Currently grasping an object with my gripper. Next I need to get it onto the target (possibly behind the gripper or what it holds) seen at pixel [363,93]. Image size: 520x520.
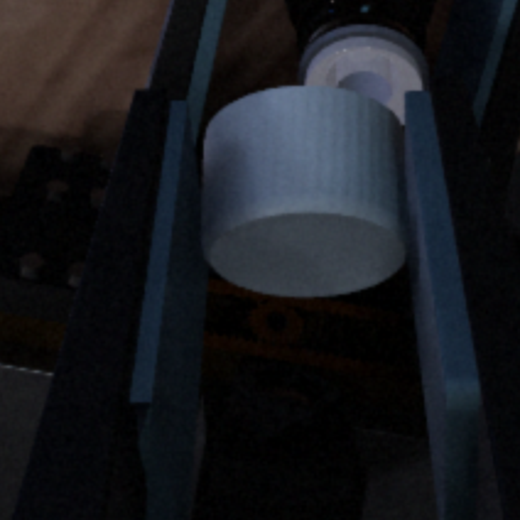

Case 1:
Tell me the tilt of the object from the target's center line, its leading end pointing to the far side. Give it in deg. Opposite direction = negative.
-15.7
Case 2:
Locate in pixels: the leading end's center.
(304, 139)
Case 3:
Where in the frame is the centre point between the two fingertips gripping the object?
(304, 176)
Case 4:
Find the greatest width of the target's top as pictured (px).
119 px
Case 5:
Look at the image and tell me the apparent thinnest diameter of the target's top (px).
89 px
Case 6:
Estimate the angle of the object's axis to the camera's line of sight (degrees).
61.0°
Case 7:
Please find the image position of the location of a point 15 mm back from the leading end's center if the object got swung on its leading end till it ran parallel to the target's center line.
(302, 230)
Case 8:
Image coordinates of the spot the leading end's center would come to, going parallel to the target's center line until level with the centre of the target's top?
(305, 92)
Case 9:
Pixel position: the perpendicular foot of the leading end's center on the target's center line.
(366, 140)
